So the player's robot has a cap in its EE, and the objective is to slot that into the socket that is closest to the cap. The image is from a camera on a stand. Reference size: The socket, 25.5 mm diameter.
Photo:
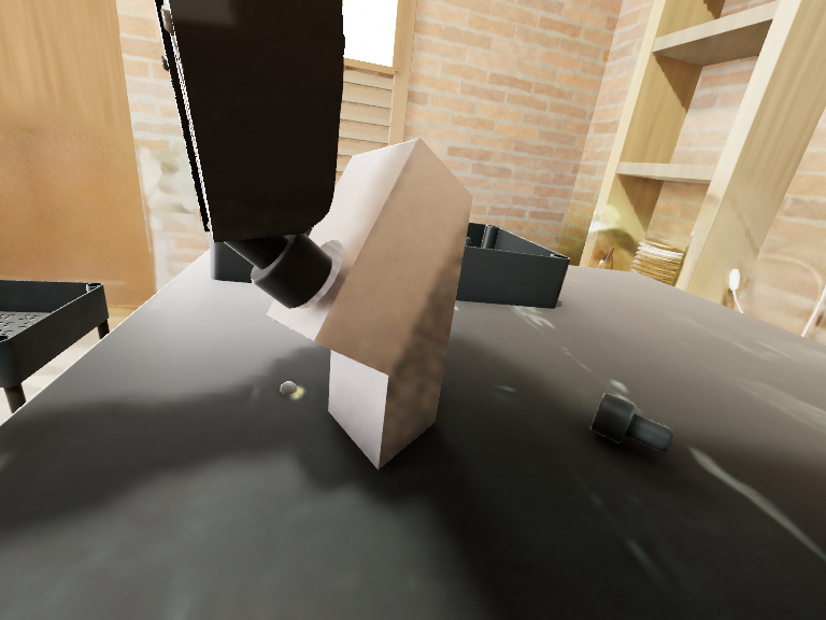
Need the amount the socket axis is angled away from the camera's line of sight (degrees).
65.1

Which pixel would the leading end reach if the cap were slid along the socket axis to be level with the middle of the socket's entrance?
(321, 289)

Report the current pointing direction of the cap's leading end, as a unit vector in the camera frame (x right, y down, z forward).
[0.59, 0.56, 0.58]

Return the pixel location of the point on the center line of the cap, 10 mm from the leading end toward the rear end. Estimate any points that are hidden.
(284, 262)

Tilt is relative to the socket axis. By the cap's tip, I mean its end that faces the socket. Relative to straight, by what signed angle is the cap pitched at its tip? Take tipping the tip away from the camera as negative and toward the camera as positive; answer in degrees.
+3.0°

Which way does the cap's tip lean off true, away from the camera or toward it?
Toward

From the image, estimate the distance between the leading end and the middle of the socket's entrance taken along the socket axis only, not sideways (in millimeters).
4

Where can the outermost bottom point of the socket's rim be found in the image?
(297, 307)

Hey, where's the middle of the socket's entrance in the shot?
(317, 273)

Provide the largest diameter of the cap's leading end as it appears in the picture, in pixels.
67

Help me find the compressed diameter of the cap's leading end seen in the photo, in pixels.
25

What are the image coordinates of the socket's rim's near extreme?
(333, 282)

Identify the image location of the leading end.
(310, 283)

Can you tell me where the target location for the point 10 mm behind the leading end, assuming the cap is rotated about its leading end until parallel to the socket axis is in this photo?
(281, 267)

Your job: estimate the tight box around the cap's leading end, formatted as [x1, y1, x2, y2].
[286, 257, 334, 310]

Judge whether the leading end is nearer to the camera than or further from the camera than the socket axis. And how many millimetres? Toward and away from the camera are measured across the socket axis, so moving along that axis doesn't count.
8 mm nearer

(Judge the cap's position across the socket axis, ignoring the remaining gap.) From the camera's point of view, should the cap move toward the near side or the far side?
Toward the far side.
